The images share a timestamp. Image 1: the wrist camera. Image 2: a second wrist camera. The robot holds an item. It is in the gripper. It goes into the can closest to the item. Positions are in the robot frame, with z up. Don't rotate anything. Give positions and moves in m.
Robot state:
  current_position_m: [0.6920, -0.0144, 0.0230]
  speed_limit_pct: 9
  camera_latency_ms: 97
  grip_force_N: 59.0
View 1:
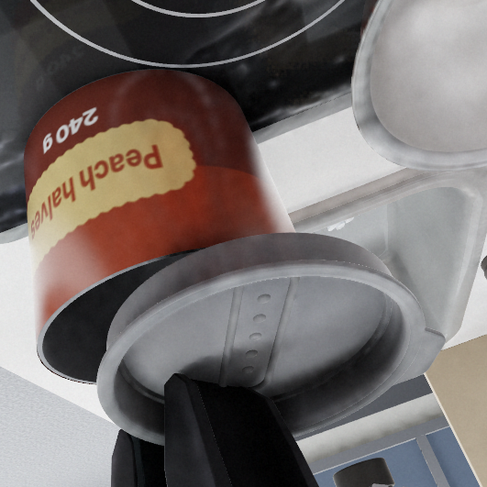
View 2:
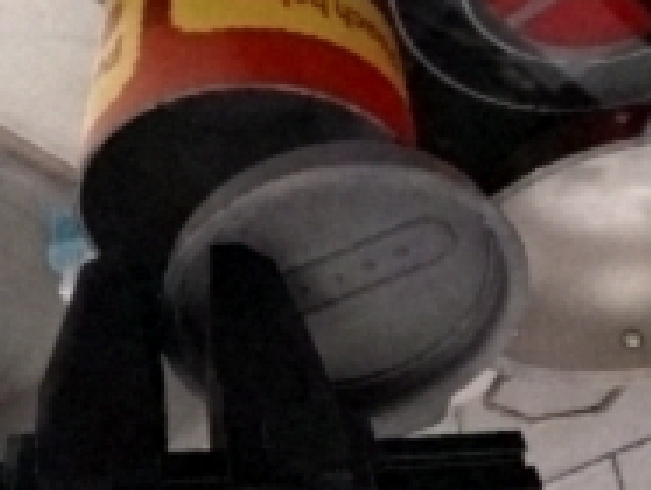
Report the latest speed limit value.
9%
